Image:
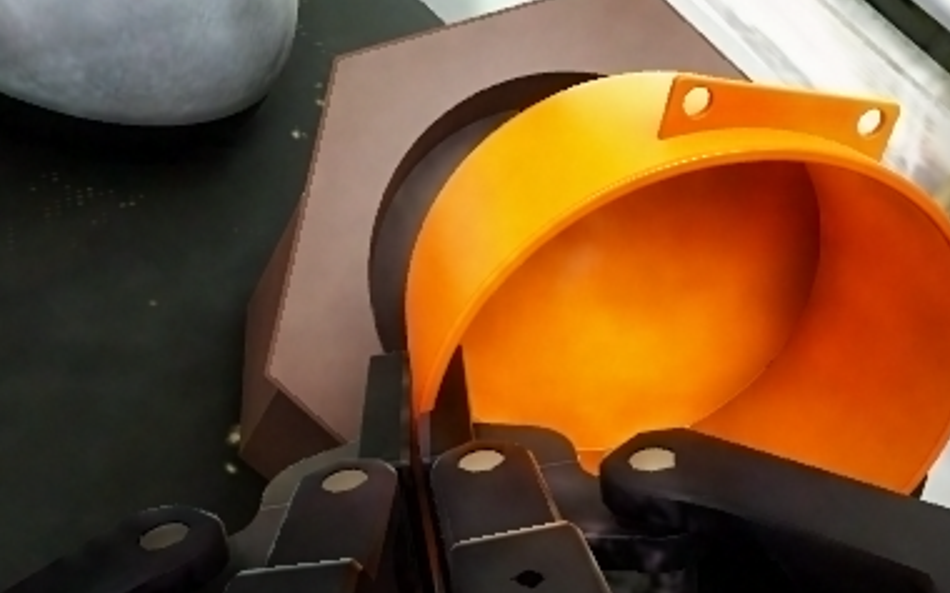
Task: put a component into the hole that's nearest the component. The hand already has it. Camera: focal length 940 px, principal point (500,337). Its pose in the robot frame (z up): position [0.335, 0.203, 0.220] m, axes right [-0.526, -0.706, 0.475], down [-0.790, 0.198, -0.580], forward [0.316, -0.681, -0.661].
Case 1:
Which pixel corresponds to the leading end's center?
(621,282)

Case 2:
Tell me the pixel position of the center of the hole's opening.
(574,274)

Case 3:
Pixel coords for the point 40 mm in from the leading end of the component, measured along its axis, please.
(700,415)

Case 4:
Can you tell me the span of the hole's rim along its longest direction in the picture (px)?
411 px

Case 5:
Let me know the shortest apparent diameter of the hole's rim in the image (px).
400 px

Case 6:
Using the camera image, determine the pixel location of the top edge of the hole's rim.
(573,71)

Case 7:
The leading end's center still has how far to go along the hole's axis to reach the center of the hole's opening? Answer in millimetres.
Hard to tell when looking along the axis: probably 9 to 30 mm. A side view would help.

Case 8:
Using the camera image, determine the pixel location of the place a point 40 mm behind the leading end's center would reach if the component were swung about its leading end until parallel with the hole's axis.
(688,253)

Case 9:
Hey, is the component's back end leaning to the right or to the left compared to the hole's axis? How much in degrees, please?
Right, 6°

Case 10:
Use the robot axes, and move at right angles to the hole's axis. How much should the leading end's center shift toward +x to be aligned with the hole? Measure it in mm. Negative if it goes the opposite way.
5.2

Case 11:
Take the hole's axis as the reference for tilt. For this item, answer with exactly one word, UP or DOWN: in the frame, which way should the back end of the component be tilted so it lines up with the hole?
UP

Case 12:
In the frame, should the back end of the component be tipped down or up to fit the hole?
up

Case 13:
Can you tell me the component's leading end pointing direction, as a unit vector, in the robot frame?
[0.78, -0.54, -0.32]

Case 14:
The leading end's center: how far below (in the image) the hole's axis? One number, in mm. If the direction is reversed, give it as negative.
4.3

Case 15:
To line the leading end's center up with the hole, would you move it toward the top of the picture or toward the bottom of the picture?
Up

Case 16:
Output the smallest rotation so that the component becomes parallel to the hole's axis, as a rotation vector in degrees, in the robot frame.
[12, 28, -17]

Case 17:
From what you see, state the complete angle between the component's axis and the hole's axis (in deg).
35°
